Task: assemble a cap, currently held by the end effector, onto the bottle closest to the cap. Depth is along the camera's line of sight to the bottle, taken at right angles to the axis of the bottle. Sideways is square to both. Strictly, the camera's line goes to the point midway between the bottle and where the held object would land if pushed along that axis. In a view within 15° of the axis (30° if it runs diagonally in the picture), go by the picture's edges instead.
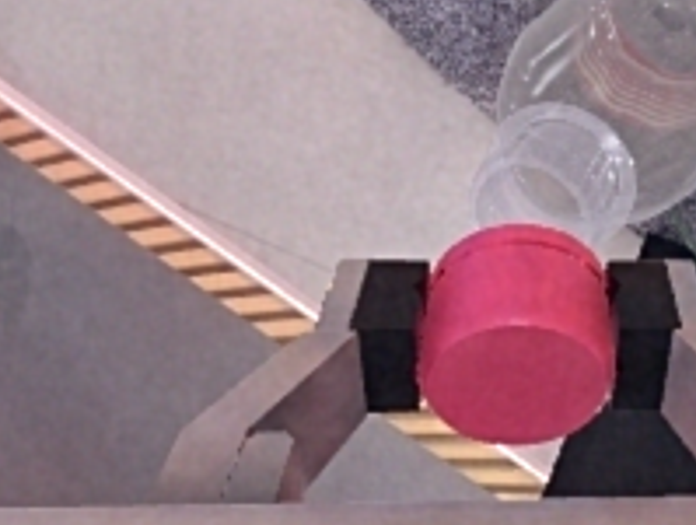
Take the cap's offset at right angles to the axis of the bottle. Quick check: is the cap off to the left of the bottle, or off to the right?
It's off to the right.
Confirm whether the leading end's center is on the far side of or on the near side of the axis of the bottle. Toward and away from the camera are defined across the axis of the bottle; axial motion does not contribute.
Far side
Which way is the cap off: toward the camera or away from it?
Away from the camera, 6 mm.
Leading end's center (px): (518,292)
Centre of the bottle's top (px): (528,218)
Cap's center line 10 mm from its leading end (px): (518,339)
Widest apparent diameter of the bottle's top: 138 px
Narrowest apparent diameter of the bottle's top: 113 px
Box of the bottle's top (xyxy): [465, 155, 593, 278]
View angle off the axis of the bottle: 36 degrees
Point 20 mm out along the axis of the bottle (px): (483,278)
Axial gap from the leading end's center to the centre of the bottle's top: 11 mm
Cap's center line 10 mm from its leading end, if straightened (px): (496,328)
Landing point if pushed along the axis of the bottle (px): (540,258)
